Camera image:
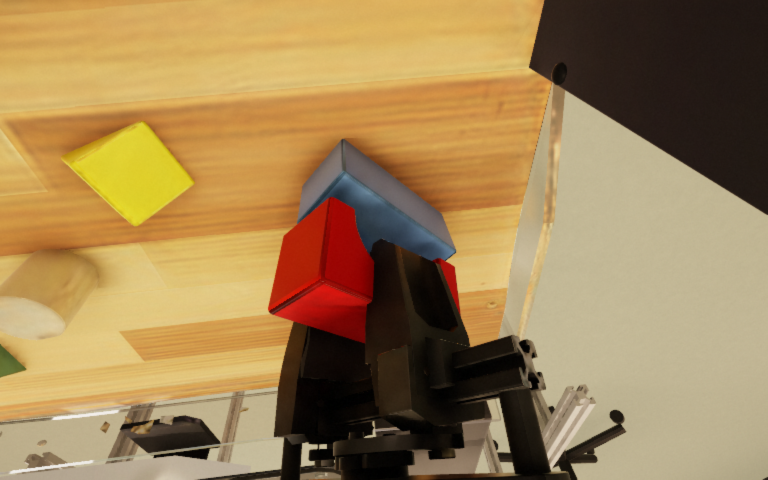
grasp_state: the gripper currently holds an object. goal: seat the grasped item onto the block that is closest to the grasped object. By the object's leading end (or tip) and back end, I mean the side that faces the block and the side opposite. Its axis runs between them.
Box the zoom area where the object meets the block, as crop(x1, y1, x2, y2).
crop(200, 60, 550, 410)
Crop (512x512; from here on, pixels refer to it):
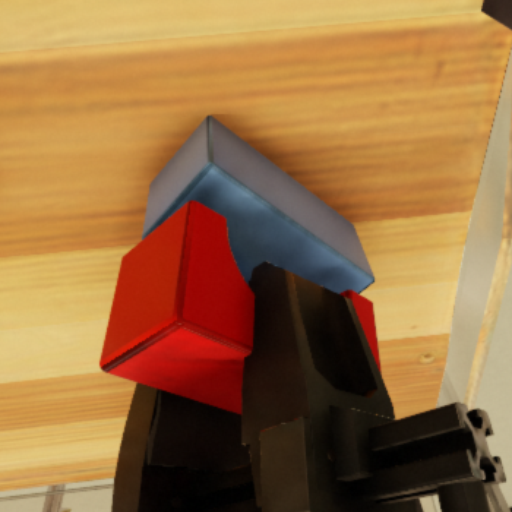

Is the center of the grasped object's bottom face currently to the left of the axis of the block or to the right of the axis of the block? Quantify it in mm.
left, 3.6 mm

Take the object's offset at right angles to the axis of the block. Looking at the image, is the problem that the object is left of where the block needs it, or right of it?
It's left of it.

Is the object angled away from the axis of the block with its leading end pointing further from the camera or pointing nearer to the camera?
nearer

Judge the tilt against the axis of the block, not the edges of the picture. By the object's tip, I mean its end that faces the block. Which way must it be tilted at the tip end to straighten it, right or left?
left

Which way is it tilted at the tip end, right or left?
right

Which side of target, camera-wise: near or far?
Near.

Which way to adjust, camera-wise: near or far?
Far.
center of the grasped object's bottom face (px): [254, 281]
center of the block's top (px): [266, 262]
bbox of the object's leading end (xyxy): [120, 197, 374, 338]
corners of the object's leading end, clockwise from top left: [120, 257], [191, 197], [374, 302], [298, 338]
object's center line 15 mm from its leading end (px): [253, 333]
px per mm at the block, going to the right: 3.7
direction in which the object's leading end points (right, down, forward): [0.01, -0.81, 0.58]
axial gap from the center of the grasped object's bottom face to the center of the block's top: 8.4 mm
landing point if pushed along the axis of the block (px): [252, 260]
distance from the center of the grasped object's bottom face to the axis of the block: 3.8 mm
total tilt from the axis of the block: 16 deg
